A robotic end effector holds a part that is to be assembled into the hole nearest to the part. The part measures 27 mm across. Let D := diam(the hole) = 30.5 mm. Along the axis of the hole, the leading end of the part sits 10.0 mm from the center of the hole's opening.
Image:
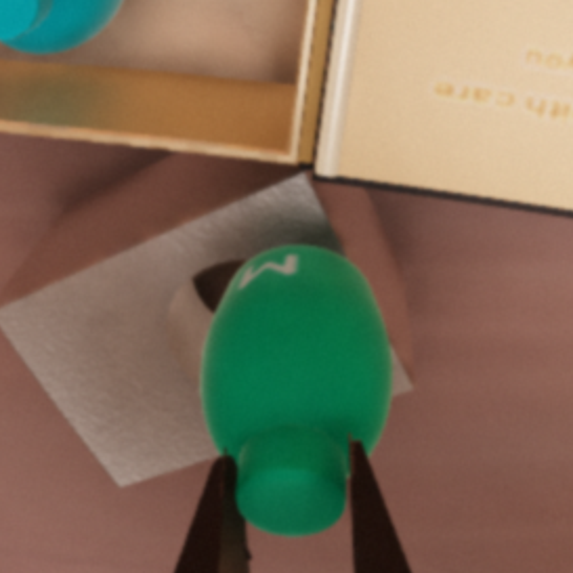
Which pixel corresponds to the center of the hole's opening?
(250, 336)
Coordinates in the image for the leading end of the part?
(300, 303)
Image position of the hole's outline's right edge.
(336, 349)
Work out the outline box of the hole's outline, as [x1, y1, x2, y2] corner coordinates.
[166, 260, 336, 404]
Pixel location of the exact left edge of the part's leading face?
(226, 293)
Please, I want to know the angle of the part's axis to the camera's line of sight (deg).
36°
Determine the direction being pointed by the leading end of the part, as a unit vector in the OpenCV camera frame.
[-0.01, -0.53, 0.85]
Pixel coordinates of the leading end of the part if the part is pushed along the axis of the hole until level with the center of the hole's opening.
(303, 273)
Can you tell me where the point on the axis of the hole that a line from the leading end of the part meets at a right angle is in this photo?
(244, 368)
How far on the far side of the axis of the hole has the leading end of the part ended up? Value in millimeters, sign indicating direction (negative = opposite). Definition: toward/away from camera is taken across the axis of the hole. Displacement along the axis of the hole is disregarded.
-14.1
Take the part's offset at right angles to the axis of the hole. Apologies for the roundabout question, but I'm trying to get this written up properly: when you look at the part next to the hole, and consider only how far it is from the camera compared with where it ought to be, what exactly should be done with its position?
Move it farther from the camera
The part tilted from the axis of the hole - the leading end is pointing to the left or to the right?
Left
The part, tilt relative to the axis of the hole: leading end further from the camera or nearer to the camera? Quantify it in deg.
Nearer, 5°
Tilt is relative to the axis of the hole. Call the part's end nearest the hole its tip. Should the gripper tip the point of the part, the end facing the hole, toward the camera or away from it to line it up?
Away from it
